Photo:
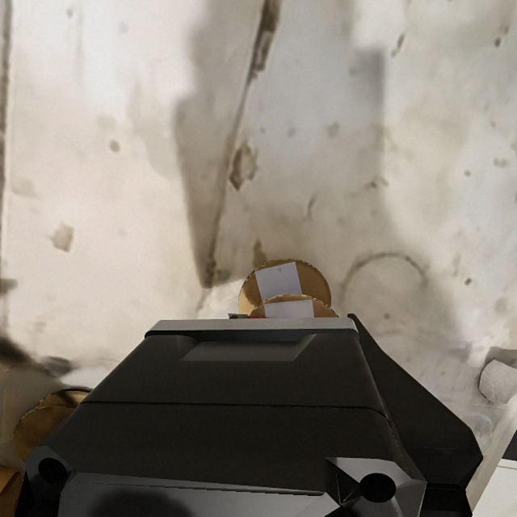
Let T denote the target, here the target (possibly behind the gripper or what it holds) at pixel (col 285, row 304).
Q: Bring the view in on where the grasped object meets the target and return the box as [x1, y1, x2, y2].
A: [140, 180, 400, 440]
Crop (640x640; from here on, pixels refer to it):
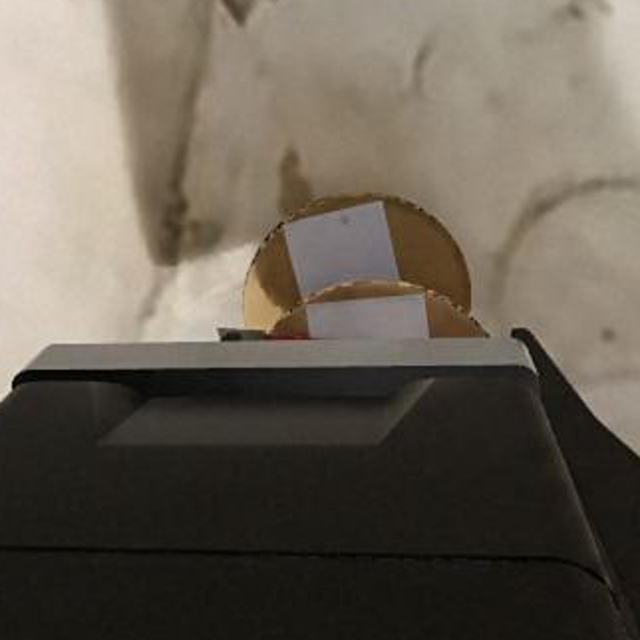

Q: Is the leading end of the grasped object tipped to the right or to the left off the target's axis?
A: right

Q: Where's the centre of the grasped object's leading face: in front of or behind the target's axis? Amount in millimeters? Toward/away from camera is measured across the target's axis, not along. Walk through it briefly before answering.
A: Leading end at (378, 411), target at (358, 305)
Gap along the axis ≈ 32.0 mm
Pushed straight on, it lands at (355, 342)
Its miss has a component of 33.7 px away from the viewer
Scale that way ≈ 3.74 px/mm
Offset = 33.7 / 3.74 = 9.0 mm
=> behind, 9.0 mm

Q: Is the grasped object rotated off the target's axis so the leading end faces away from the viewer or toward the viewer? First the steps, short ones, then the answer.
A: Leading end at (378, 411)
10 mm back along its center line: (376, 431)
If it were straight, that would be at (387, 438)
The difference has a component of 9.6 px toward the viewer
At about 4.46 px/mm, that's 9.6 / 4.46 = 2.2 mm
Its back end leans asin(2.2 / 10) = 13° that way, so its leading end points away from the viewer
=> away

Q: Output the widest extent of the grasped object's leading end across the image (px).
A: 273 px

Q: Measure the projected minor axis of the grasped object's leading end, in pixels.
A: 256 px

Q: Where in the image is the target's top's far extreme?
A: (392, 401)

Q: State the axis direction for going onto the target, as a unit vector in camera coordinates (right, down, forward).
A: [-0.07, -0.27, 0.96]

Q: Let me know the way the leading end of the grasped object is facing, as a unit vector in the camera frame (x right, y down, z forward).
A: [0.13, -0.12, 0.98]
